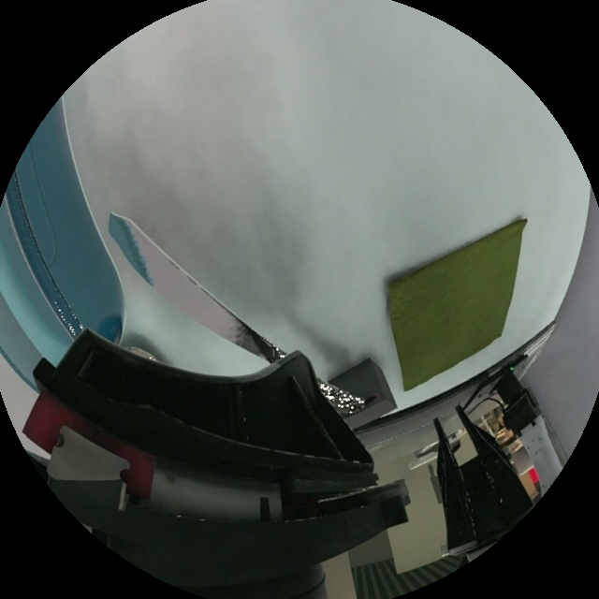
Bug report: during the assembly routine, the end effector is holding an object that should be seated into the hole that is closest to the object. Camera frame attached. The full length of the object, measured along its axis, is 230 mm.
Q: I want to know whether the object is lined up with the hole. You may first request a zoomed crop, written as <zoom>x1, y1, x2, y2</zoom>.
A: <zoom>290, 360, 390, 460</zoom>
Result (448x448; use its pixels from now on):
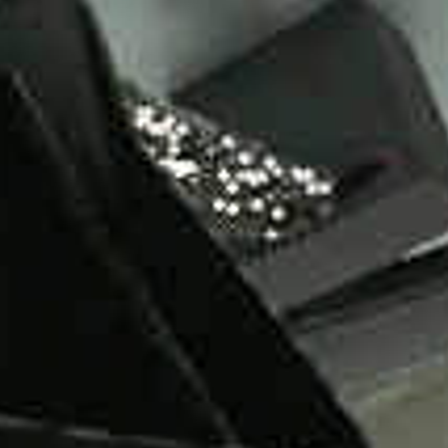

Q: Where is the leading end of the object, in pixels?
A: (311, 223)

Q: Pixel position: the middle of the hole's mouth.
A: (331, 193)

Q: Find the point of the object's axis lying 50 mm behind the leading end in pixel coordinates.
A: (171, 144)

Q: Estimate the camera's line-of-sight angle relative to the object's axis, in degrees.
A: 33 degrees

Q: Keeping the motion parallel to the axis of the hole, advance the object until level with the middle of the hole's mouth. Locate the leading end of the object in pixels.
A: (312, 224)

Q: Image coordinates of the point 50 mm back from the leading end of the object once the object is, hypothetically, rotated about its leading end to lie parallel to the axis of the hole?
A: (178, 150)

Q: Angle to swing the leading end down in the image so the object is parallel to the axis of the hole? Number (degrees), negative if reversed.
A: 0
